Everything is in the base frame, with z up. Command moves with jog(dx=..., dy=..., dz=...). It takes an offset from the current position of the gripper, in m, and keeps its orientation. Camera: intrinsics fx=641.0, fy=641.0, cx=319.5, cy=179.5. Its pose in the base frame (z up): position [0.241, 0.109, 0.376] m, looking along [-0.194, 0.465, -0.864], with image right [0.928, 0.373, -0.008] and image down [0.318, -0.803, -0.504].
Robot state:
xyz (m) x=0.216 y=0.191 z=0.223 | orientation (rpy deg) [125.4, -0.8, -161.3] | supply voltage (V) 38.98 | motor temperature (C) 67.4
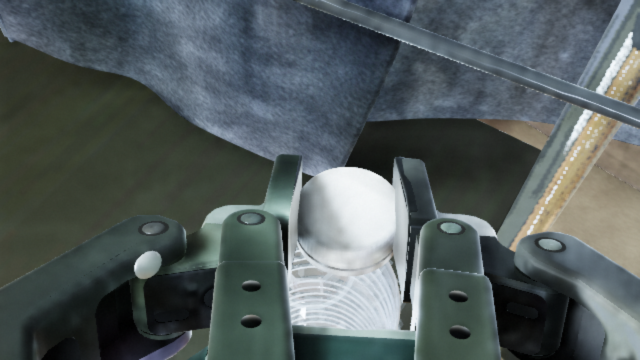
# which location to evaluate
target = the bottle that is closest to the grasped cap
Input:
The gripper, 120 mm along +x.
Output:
jog(dx=0.120, dy=0.000, dz=0.000)
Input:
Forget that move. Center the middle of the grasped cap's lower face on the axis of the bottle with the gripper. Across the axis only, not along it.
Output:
jog(dx=-0.012, dy=0.000, dz=0.000)
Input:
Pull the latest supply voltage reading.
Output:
38.98 V
